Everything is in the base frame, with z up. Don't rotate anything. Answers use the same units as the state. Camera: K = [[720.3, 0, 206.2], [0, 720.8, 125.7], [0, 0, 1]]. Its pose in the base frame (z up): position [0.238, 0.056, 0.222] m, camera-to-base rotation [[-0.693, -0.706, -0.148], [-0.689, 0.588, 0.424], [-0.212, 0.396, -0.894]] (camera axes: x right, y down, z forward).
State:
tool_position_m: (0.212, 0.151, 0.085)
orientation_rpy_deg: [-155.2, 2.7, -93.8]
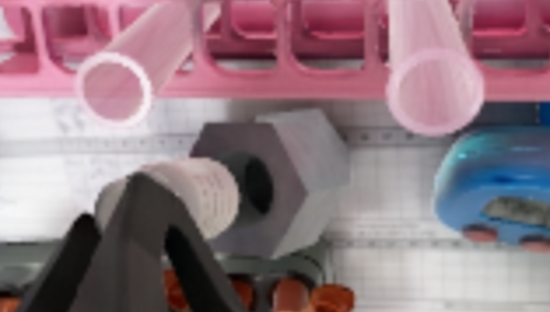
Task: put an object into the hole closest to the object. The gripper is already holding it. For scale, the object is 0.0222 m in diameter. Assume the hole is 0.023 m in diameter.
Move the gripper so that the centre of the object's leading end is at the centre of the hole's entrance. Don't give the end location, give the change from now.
(-0.007, -0.004, -0.010)
